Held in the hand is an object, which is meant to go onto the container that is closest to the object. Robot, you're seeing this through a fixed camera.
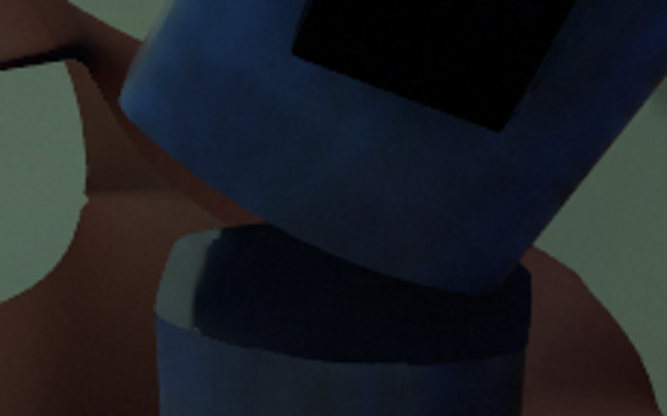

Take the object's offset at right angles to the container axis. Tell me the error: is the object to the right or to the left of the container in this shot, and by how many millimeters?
To the left, 3 millimeters
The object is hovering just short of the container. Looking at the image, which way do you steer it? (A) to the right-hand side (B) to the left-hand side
A
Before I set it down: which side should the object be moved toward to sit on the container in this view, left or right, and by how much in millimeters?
Right, 3 millimeters
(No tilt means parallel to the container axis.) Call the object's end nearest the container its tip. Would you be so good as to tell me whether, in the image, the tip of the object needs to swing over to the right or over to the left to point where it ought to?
It needs to swing 26.8° over to the right.
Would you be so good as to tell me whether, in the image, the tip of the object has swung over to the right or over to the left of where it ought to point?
It has swung 26.8° over to the left.
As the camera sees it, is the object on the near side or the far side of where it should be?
the far side
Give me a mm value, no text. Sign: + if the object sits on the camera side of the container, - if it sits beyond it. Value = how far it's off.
-5
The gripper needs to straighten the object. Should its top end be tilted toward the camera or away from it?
away
